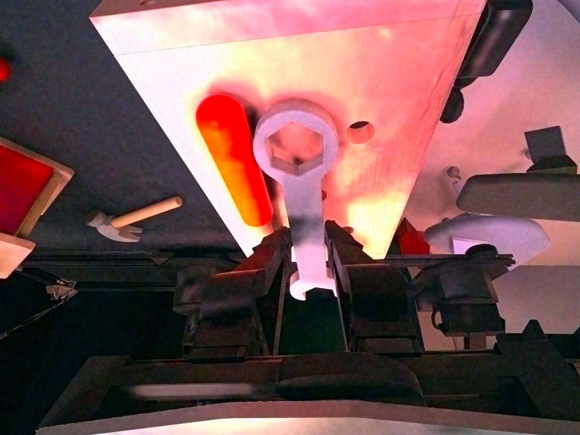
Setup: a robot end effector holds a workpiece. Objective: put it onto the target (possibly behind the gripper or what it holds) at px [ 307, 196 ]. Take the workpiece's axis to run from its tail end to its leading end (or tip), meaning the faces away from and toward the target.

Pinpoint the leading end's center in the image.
[306, 228]
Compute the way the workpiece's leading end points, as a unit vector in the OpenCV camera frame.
[0.01, -0.75, 0.66]
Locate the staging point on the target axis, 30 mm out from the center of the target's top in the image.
[307, 238]
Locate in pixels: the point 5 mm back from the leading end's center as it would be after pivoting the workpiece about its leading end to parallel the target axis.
[306, 235]
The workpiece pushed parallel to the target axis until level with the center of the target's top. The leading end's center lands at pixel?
[306, 206]
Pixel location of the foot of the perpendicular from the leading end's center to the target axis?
[307, 218]
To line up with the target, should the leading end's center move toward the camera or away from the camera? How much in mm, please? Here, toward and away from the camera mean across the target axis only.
toward, 11.4 mm
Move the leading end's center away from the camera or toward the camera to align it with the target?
toward
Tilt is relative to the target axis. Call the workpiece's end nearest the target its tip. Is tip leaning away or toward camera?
away
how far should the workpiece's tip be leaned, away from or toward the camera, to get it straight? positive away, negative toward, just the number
-10°
